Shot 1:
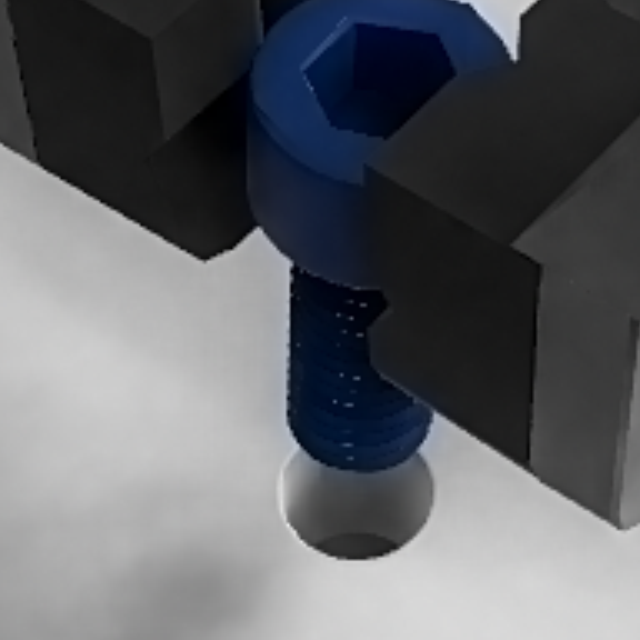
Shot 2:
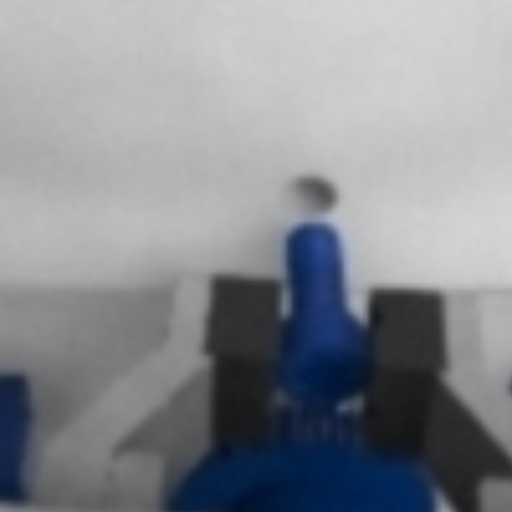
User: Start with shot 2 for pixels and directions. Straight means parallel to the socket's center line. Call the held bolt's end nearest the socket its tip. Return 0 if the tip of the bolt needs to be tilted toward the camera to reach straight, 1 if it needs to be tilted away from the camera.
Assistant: 0

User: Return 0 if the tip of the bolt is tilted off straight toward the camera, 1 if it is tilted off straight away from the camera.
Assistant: 1
